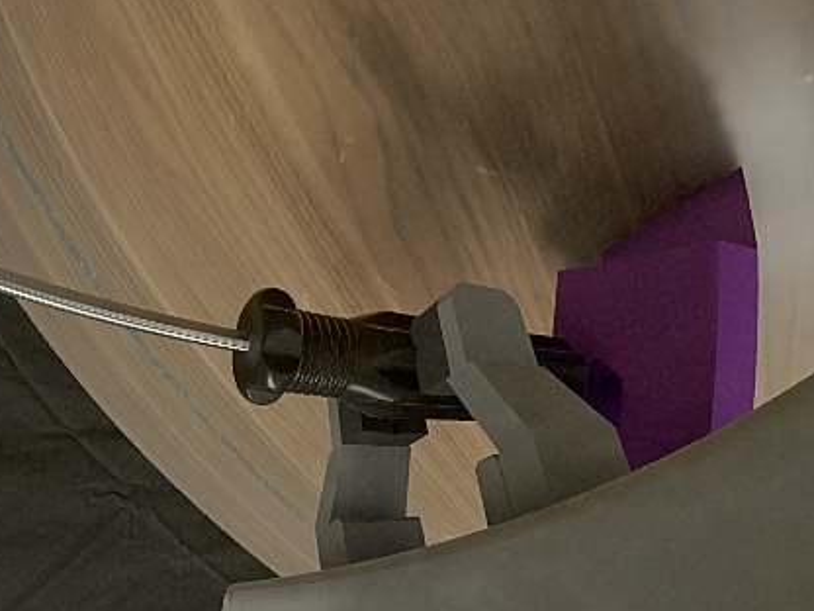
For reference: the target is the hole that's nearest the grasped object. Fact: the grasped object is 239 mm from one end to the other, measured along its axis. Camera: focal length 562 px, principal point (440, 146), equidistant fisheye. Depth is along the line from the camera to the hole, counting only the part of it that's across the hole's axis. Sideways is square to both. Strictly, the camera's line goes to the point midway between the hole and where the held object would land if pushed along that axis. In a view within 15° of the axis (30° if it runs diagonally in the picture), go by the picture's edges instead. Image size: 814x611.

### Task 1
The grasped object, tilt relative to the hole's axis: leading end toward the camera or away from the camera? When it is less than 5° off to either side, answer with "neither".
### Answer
Away

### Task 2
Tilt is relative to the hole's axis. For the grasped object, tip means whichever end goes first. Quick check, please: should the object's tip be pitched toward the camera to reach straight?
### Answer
Yes

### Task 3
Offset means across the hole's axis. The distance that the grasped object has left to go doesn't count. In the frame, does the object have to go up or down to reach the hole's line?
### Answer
It has to go down in the frame.

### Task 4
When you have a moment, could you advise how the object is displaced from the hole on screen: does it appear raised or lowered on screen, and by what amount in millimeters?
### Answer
Raised, 6.2 mm

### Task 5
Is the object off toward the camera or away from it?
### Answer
away

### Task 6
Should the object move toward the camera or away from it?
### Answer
toward

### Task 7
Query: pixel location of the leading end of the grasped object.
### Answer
(563, 379)

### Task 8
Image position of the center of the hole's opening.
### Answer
(593, 402)

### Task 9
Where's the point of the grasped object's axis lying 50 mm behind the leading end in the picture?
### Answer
(412, 367)

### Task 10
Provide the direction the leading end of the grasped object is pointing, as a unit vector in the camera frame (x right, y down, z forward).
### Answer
[0.79, 0.31, 0.53]

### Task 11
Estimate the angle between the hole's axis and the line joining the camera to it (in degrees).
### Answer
50°

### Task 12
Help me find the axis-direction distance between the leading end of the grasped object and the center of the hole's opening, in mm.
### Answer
2.7 mm

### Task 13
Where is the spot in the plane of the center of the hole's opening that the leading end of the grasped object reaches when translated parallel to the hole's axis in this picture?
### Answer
(571, 379)

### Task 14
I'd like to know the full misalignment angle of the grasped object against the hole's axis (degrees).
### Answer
13°

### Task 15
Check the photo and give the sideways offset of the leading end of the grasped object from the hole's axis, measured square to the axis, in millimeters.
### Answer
11.8 mm
